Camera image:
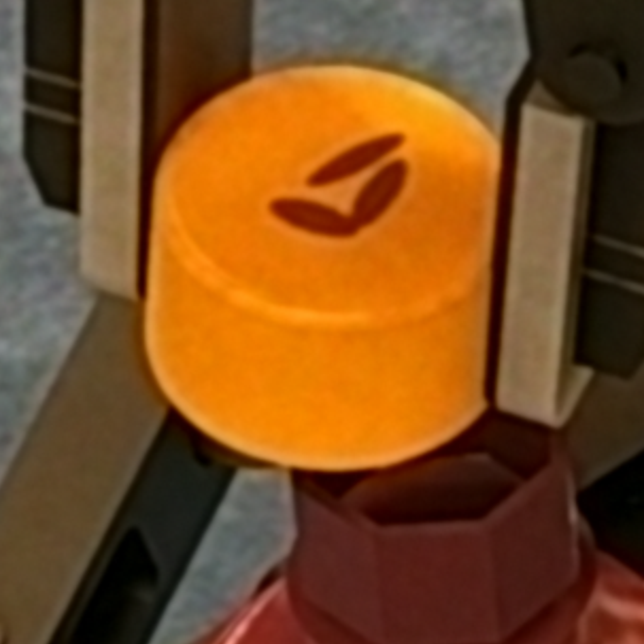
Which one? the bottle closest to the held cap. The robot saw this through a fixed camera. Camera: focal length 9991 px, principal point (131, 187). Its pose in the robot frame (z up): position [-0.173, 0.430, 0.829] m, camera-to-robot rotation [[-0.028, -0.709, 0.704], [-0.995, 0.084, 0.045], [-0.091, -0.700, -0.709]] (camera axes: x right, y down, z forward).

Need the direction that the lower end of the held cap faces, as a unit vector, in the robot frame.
[0.00, 0.12, -0.99]
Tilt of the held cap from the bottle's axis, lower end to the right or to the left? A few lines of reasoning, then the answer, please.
Lower end at (327, 338)
10 mm back along its center line: (332, 255)
If it were straight, that would be at (318, 255)
The difference has a component of 14.1 px to the right
At about 12.11 px/mm, that's 14.1 / 12.11 = 1.2 mm
Its top leans asin(1.2 / 10) = 7° that way, so its lower end points to the left
Final answer: Left
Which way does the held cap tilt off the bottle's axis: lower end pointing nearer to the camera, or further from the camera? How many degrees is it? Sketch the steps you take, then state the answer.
Lower end at (327, 338)
10 mm back along its center line: (332, 255)
If it were straight, that would be at (318, 255)
The difference has a component of 0.7 px nearer to the camera
At about 8.65 px/mm, that's 0.7 / 8.65 = 0.1 mm
Its top leans asin(0.1 / 10) = 1° that way, so its lower end points further from the camera
Final answer: 1° further
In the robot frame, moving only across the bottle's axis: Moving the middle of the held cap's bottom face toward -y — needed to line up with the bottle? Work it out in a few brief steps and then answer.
Move to the right ≈ 7.5 mm, along [0.03, -1.00, 0.00]
Move further from the camera ≈ -1.1 mm, along [1.00, 0.03, 0.00]
y: 7.5 × -1.0 + -1.1 × 0.03 = -7.5 mm
Final answer: Yes
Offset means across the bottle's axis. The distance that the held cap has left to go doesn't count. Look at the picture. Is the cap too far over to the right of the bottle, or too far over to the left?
left
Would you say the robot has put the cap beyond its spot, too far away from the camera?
Yes
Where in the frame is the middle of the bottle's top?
(427, 433)
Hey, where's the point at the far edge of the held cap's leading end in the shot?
(314, 208)
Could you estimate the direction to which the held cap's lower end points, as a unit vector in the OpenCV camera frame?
[-0.03, 0.70, 0.71]
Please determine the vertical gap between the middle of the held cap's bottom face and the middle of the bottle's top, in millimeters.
11.6
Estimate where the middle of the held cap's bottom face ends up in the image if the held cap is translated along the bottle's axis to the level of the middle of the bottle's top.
(338, 433)
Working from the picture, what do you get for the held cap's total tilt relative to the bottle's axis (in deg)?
7
